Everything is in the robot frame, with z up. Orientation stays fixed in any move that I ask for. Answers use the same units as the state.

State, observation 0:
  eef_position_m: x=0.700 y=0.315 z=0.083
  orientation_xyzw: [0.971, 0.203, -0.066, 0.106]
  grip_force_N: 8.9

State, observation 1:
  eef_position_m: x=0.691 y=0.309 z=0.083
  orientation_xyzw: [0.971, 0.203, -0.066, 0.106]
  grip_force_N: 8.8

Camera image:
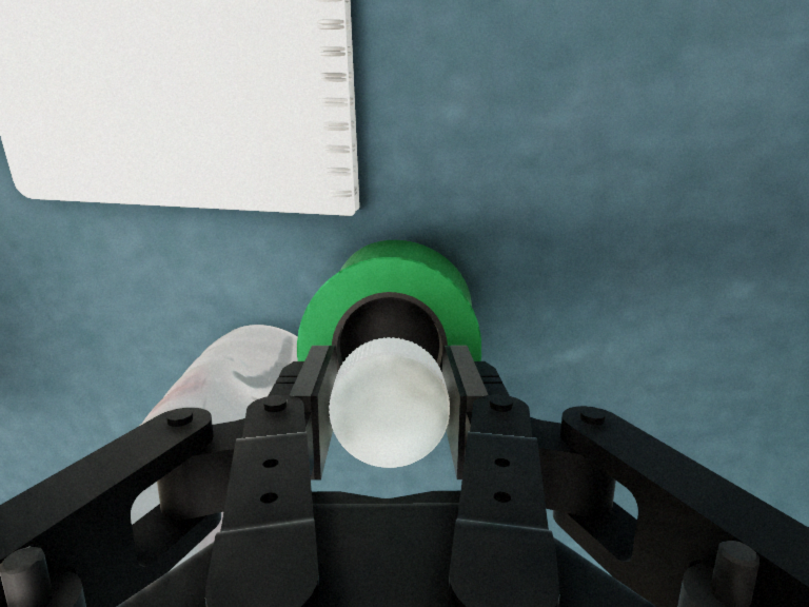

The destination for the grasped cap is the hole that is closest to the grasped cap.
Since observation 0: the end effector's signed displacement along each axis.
x=-0.009 y=-0.006 z=0.000
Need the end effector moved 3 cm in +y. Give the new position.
x=0.691 y=0.339 z=0.083
